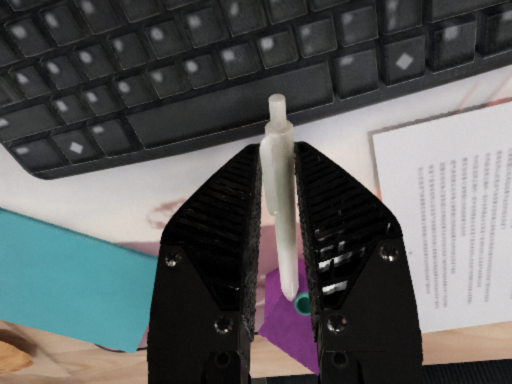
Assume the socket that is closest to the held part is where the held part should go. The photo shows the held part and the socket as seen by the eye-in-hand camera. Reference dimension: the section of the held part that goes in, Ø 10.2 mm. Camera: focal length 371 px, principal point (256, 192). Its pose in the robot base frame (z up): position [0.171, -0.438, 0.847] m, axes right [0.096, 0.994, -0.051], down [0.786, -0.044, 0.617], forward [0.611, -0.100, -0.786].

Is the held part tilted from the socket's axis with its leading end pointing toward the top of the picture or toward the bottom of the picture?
Down

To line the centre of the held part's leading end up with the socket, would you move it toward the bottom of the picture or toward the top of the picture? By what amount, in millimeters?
Down, 1.7 mm

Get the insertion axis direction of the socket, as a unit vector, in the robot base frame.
[0.85, 0.00, -0.52]

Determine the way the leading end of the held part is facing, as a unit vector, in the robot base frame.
[0.99, 0.00, -0.16]

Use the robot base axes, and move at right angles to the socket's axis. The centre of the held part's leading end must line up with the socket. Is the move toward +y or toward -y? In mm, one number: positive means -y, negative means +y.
-9.1

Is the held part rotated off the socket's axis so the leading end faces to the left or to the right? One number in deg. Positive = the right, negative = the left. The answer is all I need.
0.2

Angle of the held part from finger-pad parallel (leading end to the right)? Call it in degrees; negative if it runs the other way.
0.4

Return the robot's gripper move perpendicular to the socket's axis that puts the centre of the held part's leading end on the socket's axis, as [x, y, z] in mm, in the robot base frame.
[0.9, 9.1, 1.5]

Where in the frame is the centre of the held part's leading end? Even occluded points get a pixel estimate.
(290, 300)

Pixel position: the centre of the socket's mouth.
(305, 303)

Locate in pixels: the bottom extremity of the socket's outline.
(306, 313)

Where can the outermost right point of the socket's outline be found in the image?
(315, 303)

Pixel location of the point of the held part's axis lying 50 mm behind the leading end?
(287, 255)

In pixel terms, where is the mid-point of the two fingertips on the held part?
(277, 148)

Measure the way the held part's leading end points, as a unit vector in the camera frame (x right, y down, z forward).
[0.10, 0.68, 0.73]

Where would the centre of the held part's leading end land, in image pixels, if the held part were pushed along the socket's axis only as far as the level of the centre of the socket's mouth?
(290, 301)

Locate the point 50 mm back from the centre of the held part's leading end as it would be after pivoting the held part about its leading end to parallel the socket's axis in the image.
(288, 292)

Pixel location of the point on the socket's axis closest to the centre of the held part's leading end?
(305, 303)

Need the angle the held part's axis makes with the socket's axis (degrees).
22.3°
